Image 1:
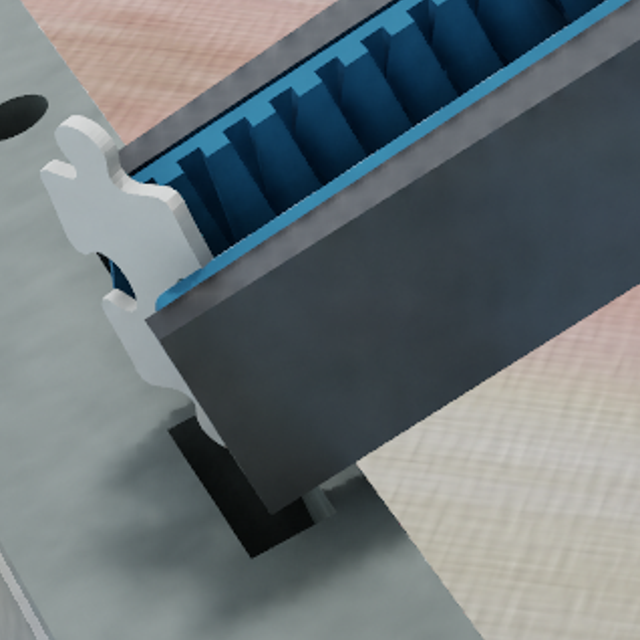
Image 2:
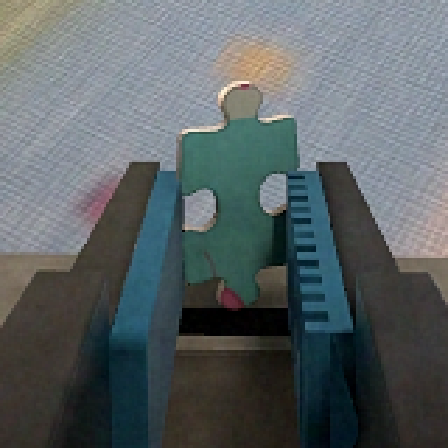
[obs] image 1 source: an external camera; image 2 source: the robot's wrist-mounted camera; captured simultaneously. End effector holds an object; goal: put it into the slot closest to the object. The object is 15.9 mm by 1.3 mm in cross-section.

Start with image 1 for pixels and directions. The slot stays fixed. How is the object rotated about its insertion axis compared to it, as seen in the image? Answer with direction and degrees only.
counterclockwise 24.7 degrees
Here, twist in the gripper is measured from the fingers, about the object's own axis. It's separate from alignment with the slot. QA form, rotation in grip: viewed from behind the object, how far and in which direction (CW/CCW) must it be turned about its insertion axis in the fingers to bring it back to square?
24.6° CW
